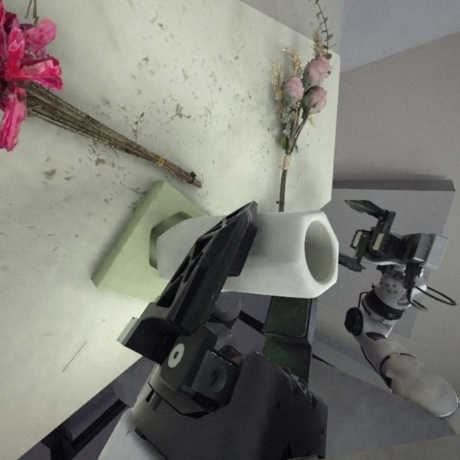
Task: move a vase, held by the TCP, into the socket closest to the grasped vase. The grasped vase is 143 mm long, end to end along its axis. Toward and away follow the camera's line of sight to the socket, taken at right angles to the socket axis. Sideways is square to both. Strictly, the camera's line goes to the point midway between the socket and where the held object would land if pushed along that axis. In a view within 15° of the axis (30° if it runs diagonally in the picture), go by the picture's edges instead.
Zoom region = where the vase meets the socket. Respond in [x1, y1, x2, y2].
[130, 170, 390, 430]
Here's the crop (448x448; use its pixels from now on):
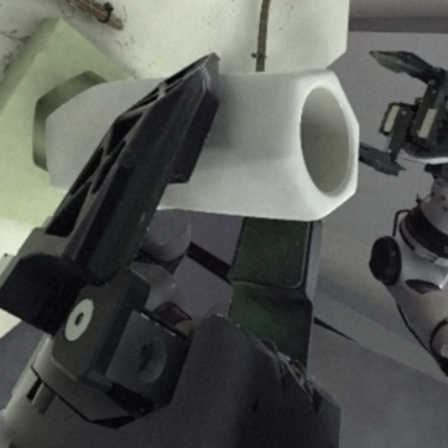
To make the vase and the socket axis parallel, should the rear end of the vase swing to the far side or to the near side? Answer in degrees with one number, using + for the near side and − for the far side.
-14
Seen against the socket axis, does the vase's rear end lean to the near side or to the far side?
near side
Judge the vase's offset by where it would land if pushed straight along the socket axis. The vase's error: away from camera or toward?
Away from the camera.
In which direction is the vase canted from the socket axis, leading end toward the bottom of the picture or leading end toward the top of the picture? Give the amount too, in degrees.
down, 12 deg
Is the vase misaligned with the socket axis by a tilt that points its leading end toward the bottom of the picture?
yes
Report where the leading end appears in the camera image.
(101, 145)
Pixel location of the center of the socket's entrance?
(85, 128)
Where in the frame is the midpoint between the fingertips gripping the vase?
(255, 108)
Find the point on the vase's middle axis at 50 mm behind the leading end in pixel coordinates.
(146, 144)
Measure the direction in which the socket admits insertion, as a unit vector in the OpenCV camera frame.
[-0.72, -0.17, 0.68]
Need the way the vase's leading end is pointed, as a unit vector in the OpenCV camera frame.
[-0.62, 0.11, 0.77]
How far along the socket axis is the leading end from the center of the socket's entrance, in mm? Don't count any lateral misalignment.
20 mm
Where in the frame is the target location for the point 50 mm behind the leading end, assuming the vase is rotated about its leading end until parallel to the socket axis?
(155, 170)
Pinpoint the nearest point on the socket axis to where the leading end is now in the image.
(102, 135)
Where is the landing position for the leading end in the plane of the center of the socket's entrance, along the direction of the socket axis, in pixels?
(84, 137)
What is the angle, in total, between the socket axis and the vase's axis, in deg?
18 deg
